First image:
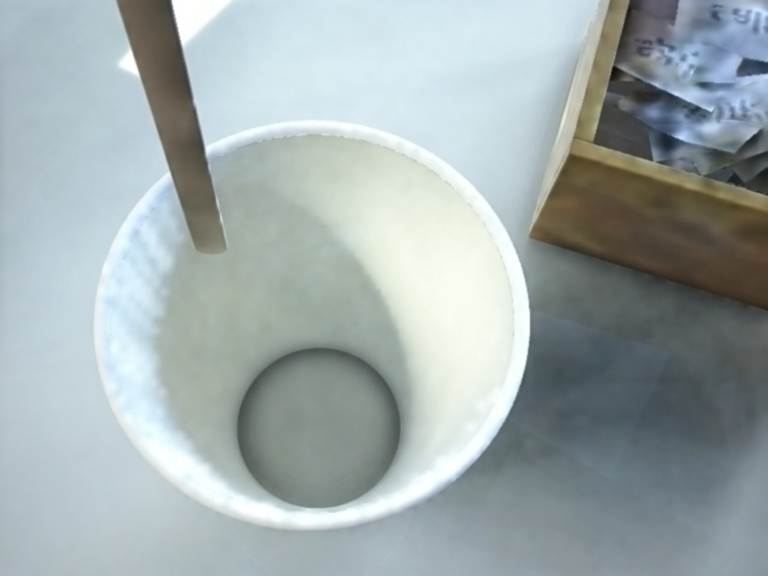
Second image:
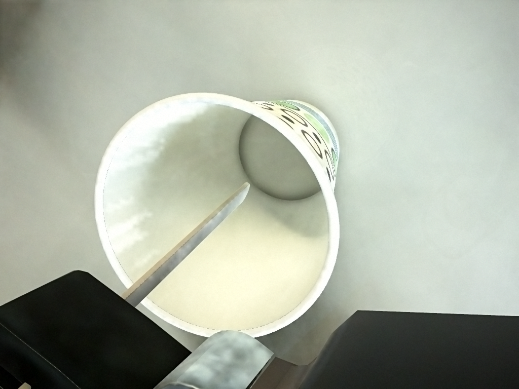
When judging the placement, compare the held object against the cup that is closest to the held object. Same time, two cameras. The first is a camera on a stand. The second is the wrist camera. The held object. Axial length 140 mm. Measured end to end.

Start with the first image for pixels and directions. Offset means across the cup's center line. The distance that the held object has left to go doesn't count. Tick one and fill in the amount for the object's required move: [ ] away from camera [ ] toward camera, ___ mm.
Toward camera, 12 mm
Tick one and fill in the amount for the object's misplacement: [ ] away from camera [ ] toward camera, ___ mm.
Away from camera, 12 mm
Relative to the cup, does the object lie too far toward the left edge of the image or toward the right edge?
It lies too far toward the left edge.
